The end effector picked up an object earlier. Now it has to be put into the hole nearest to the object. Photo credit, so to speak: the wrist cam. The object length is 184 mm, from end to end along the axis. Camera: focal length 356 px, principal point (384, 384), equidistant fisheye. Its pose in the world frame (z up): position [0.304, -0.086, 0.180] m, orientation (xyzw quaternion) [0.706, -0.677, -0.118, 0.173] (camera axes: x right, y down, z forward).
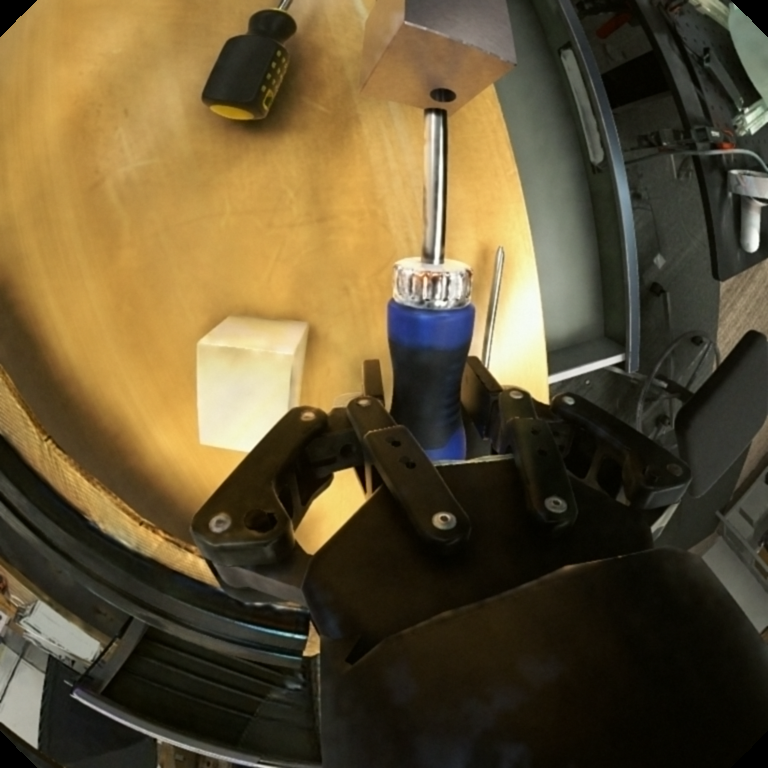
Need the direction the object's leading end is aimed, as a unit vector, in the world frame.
[0.99, 0.06, 0.10]
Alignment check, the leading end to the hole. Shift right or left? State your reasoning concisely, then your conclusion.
Leading end at (435, 110), hole at (443, 95)
Gap along the axis ≈ 5.6 mm
Pushed straight in, it lands at (435, 98)
Its miss has a component of 7.7 px left
Scale that way ≈ 2.92 px/mm
Offset = 7.7 / 2.92 = 2.6 mm
Answer: right
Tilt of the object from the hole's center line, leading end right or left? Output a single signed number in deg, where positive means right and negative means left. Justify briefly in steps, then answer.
Leading end at (435, 110)
50 mm back along its center line: (433, 245)
If it were straight, that would be at (433, 243)
The difference has a component of 1.0 px left
At about 2.98 px/mm, that's 1.0 / 2.98 = 0.3 mm
Its back end leans asin(0.3 / 50) = 0° that way
Answer: 0
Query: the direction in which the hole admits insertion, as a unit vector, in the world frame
[0.98, 0.00, -0.22]
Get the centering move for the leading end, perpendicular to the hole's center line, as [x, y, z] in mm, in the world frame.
[0.5, -2.1, 2.4]
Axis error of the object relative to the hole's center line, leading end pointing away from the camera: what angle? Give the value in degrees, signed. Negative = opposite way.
-19
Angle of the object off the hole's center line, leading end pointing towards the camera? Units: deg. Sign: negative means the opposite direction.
19
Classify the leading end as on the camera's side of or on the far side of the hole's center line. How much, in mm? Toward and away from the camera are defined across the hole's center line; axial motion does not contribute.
far side, 1.9 mm
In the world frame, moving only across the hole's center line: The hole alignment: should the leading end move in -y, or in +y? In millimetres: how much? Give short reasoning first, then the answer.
Move right ≈ 2.6 mm, along [0.05, -0.98, 0.21]
Move away from the camera ≈ -1.9 mm, along [-0.22, -0.22, -0.95]
y: 2.6 × -0.98 + -1.9 × -0.22 = -2.1 mm
Answer: -y, 2.1 mm
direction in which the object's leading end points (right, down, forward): [0.00, -0.87, -0.49]
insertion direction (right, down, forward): [0.04, -0.98, -0.19]
